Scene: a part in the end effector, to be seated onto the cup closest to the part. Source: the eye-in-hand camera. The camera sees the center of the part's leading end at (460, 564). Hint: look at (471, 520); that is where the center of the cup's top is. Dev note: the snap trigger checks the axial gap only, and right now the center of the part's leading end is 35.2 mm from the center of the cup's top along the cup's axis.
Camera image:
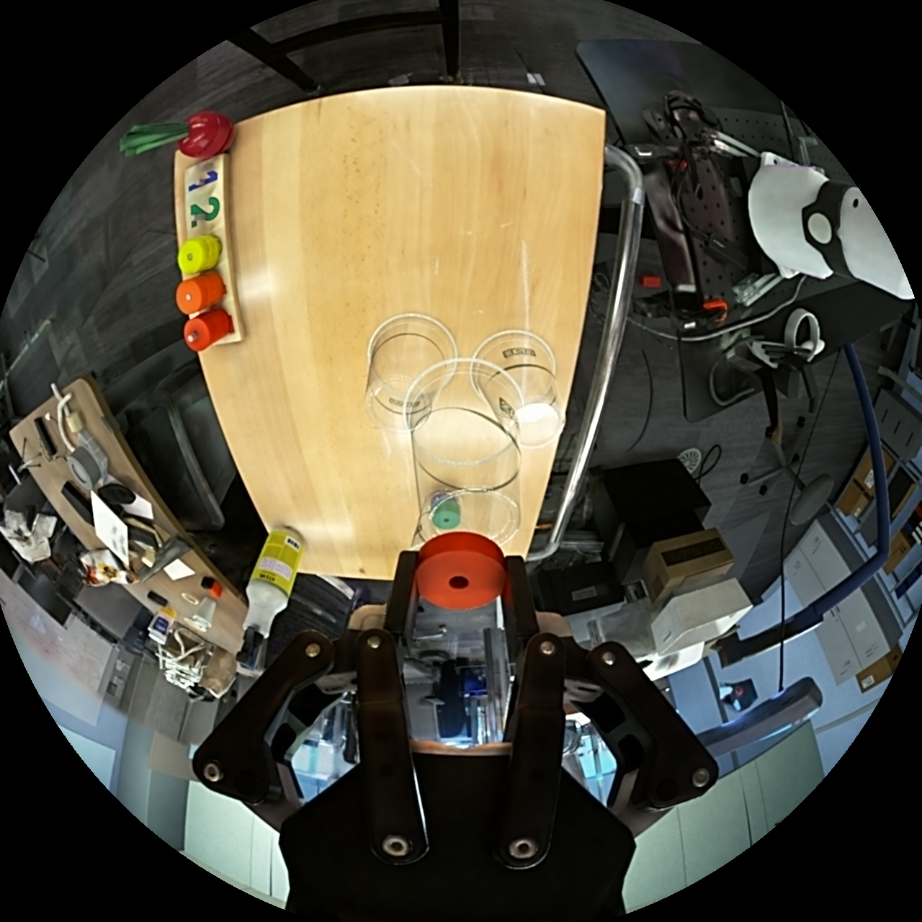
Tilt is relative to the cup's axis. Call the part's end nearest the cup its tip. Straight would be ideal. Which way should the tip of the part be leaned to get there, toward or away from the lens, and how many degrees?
Toward the lens, 9°
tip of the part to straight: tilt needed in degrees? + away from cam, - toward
-9°
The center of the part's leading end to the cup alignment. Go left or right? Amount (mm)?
right, 6.0 mm
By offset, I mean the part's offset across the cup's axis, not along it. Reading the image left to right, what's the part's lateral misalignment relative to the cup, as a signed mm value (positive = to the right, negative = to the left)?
-6.0 mm
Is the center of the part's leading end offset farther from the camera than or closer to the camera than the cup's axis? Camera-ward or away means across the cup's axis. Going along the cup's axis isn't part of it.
closer
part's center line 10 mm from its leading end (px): (460, 582)
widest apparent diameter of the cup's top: 80 px
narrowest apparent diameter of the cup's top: 53 px
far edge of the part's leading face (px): (462, 591)
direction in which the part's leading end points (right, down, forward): [0.00, -0.48, 0.88]
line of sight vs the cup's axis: 48°
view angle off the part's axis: 46°
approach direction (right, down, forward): [-0.03, -0.61, 0.79]
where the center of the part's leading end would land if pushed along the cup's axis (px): (458, 504)
